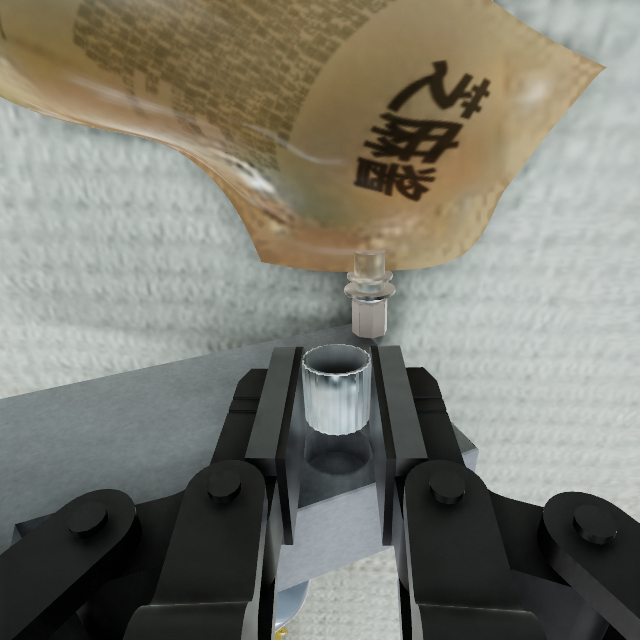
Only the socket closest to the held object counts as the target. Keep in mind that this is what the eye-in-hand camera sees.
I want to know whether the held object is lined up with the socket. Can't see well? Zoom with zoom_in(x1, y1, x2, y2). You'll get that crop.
zoom_in(260, 350, 460, 550)
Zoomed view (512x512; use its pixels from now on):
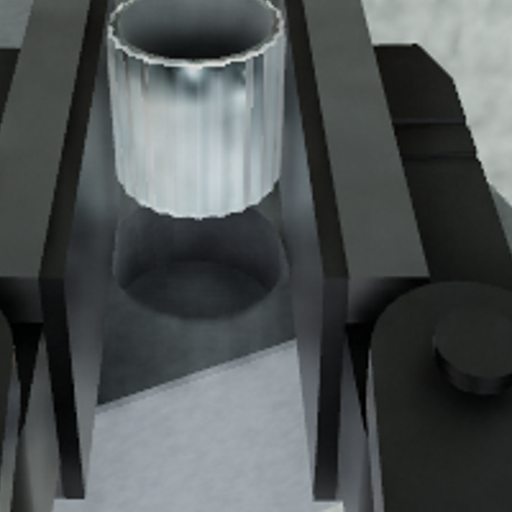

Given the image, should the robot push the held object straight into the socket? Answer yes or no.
No. Tilt the held object's back end 6° nearer to the camera, pivoting on its leading end. Then push it straight in.
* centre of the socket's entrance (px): [196, 252]
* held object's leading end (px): [198, 173]
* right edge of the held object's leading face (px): [281, 173]
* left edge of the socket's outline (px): [108, 251]
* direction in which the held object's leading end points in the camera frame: [0.03, 0.92, 0.39]
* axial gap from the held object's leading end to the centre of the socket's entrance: 9.8 mm
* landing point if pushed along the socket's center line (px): [198, 251]
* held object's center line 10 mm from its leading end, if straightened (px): [198, 86]
